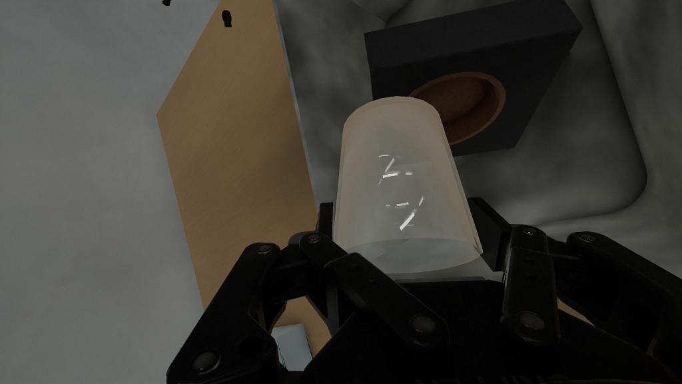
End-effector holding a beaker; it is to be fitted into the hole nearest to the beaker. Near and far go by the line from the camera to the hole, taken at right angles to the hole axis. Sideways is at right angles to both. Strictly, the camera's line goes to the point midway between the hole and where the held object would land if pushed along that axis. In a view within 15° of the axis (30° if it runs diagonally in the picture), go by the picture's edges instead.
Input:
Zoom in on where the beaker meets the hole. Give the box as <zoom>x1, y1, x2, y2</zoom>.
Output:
<zoom>220, 0, 570, 350</zoom>
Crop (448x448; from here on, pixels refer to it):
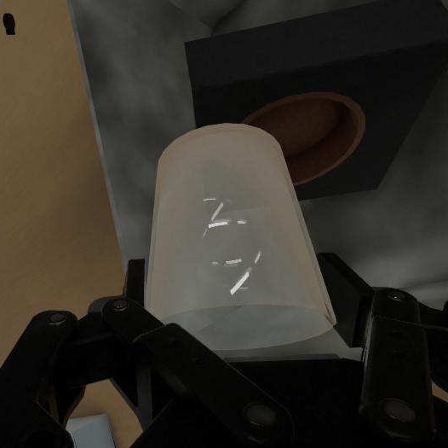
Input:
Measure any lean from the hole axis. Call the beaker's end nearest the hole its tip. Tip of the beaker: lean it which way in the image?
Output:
Left
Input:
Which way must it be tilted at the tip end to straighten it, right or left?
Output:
left
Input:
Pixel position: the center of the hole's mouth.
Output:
(289, 148)
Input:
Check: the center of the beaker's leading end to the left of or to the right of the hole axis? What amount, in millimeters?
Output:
left, 35.1 mm
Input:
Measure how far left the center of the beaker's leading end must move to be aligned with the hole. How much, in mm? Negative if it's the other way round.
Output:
-35.1
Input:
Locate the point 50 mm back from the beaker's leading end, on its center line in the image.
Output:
(228, 261)
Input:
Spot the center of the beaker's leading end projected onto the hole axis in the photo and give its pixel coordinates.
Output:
(295, 167)
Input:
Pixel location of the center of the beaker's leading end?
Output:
(218, 167)
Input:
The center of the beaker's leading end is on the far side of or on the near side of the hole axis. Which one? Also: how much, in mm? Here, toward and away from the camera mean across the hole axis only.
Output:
near side, 16.4 mm
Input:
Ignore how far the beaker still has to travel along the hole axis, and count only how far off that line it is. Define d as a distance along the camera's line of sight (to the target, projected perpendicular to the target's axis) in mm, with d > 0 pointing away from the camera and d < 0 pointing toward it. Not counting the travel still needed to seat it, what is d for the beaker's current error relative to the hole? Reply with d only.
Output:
-16.4
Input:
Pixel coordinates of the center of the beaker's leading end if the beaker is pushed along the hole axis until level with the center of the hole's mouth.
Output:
(215, 149)
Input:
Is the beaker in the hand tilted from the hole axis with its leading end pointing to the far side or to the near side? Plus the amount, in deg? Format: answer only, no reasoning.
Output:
near side, 0.2°
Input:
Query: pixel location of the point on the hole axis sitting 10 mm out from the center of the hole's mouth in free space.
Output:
(294, 164)
